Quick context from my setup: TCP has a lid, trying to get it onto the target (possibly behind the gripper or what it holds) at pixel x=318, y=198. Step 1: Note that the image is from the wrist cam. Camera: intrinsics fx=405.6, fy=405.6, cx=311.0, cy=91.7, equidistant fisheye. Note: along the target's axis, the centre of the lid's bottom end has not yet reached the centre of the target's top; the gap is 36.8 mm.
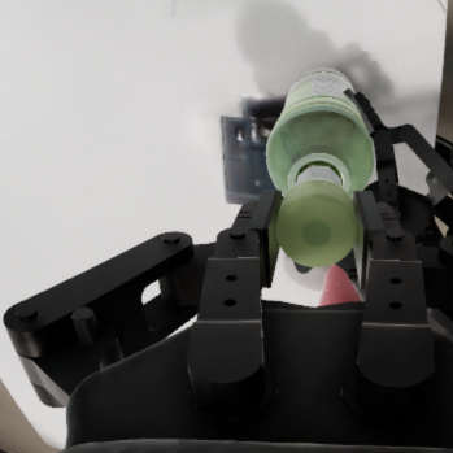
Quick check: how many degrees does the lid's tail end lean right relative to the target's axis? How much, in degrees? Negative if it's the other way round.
0
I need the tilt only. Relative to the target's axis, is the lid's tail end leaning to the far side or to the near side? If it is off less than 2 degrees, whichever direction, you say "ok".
Near side
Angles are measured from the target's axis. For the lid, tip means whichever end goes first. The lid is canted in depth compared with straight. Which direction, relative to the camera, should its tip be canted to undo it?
Toward the camera
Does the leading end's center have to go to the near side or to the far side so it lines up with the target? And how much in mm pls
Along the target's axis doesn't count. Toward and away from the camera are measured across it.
Far side, 11.5 mm
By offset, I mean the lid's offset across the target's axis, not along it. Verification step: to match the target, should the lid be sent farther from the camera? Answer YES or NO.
YES
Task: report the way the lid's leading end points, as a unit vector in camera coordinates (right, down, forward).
[0.03, -0.07, 1.00]
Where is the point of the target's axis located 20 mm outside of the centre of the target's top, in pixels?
(317, 218)
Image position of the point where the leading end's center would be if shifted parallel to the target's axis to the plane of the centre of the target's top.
(318, 176)
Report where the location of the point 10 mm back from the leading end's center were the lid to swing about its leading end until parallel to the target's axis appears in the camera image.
(316, 228)
